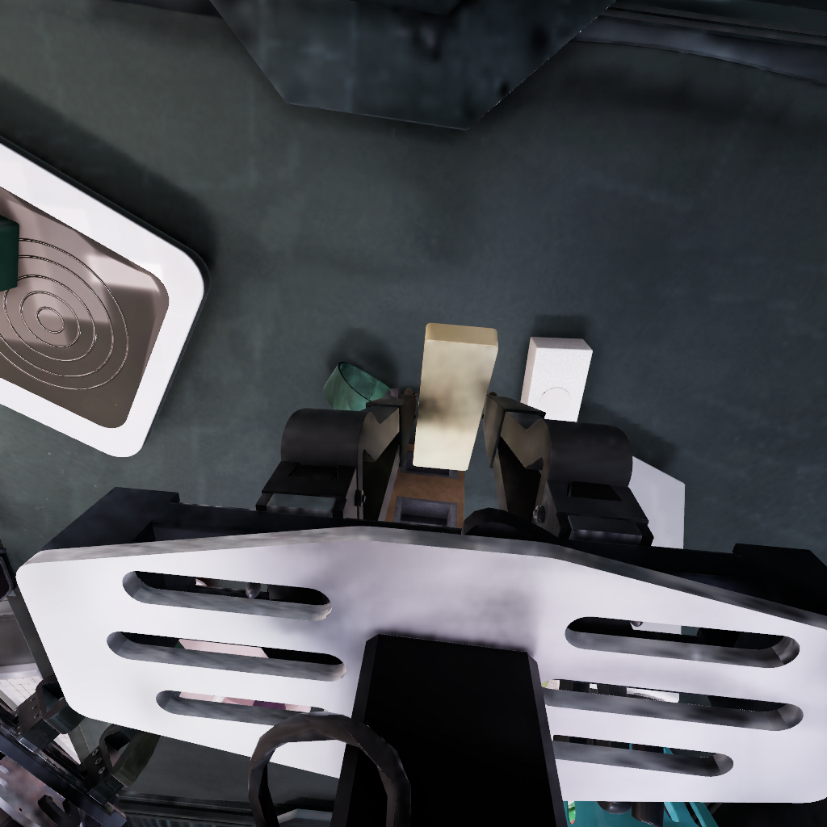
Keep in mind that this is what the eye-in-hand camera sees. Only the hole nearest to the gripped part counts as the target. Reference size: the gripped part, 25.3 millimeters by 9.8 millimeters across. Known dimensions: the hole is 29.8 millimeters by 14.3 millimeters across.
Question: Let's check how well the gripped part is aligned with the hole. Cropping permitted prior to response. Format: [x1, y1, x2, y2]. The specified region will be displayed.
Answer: [240, 200, 640, 600]
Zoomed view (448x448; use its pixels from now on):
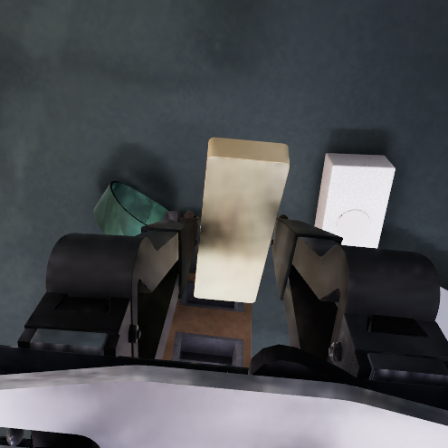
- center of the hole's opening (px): (208, 349)
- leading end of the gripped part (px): (224, 291)
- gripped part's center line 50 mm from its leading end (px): (239, 207)
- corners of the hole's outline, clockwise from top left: (182, 335), (236, 341), (236, 365), (179, 358)
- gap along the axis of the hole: 68.2 mm
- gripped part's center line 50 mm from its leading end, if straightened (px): (242, 207)
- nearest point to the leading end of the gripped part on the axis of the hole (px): (224, 272)
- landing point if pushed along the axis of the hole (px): (208, 367)
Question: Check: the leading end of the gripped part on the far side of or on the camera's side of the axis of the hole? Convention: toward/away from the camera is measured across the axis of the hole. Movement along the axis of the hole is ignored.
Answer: camera's side
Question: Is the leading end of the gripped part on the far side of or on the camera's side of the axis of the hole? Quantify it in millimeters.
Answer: camera's side, 10.0 mm
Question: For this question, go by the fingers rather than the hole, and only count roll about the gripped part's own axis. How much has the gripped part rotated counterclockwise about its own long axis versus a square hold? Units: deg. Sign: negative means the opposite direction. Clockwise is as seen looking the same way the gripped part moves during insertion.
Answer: 1.0
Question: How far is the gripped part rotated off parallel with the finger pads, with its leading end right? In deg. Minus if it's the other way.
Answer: -2.7
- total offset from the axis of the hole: 10.1 mm
